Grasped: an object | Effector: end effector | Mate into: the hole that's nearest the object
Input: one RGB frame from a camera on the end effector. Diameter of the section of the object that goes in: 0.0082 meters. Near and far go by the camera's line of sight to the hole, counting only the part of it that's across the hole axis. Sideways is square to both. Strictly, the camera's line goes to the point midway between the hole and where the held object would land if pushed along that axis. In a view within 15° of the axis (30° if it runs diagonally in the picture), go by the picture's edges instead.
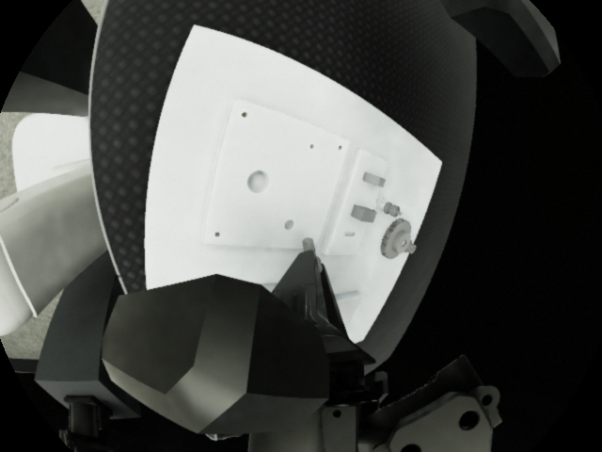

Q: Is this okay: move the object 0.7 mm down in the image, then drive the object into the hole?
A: Not yet. That move goes the wrong way. Swing the object's rear end 27 degrees up in the image and 5 degrees away from the camera, pivoting on its leading end. Move the object 0.7 mm up in the image. Then slide it straight in.
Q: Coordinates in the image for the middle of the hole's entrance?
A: (289, 224)
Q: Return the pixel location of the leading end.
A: (307, 241)
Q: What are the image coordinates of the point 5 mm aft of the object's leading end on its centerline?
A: (308, 246)
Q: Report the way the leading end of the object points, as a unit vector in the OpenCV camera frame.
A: [-0.11, -0.65, 0.75]
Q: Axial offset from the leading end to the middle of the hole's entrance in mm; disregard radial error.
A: 31.7 mm
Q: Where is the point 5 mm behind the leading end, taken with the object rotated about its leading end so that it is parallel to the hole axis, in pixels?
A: (311, 244)
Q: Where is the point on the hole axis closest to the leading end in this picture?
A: (308, 240)
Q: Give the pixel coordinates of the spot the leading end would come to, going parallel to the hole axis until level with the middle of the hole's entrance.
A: (288, 225)
